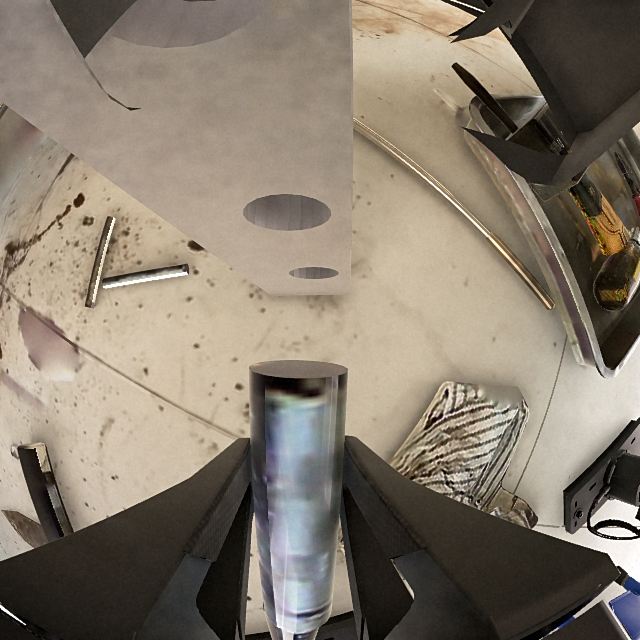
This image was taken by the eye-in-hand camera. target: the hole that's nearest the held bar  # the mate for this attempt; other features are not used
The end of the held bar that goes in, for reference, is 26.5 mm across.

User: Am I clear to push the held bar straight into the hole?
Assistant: Not yet. Tilt the held bar's tail end 7° nearer to the camera, pivoting on its leading end. Shift the held bar 4 mm to the left and 6 mm further from the camera. Then guide it straight in.

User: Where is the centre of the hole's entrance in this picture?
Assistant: (287, 214)

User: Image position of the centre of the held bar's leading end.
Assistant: (298, 367)

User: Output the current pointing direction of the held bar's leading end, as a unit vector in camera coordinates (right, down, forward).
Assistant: [0.03, -1.00, -0.03]

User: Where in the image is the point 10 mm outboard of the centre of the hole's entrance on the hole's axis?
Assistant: (286, 244)

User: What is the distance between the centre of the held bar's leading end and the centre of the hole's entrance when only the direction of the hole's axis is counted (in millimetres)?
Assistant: 46 mm

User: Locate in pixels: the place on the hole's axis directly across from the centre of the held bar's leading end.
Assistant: (284, 366)

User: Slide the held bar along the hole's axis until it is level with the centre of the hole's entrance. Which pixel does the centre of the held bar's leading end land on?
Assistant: (300, 206)

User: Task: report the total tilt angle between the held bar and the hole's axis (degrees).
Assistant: 7°
